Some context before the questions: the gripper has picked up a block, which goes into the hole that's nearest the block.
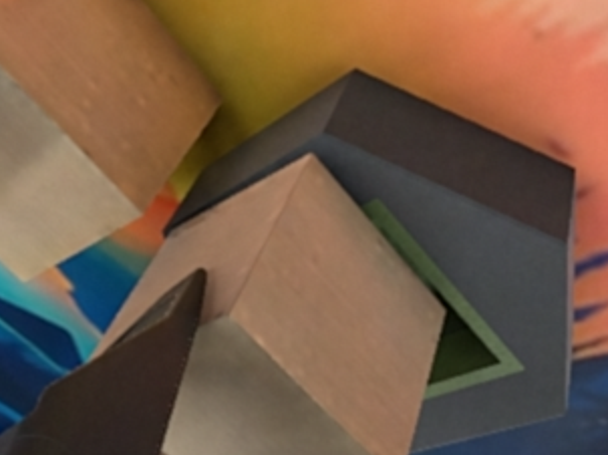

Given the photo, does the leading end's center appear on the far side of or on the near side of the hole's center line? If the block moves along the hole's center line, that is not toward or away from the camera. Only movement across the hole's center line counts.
near side
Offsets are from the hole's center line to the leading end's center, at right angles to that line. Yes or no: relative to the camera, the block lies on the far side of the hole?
No
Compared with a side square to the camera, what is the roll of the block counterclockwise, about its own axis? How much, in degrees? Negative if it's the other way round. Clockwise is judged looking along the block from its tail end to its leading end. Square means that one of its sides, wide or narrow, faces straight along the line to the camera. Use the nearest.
-32
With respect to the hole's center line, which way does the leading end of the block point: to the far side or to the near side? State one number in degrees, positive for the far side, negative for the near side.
-1
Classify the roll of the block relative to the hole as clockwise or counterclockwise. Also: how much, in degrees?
clockwise, 1°
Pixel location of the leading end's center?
[305, 269]
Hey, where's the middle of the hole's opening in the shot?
[363, 324]
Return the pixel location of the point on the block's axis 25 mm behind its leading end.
[277, 331]
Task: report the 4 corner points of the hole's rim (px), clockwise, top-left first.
[232, 288], [375, 217], [502, 363], [354, 408]
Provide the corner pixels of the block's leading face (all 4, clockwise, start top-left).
[171, 230], [312, 151], [446, 310], [300, 359]
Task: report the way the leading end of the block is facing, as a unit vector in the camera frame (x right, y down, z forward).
[0.31, -0.68, 0.67]
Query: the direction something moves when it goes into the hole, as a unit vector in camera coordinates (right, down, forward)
[0.30, -0.67, 0.68]
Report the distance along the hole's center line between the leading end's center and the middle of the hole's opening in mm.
2.3 mm
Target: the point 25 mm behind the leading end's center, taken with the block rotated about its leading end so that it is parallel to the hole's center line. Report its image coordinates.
[278, 330]
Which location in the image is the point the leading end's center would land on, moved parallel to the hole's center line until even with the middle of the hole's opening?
[307, 263]
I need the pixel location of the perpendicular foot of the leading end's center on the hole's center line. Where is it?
[362, 330]
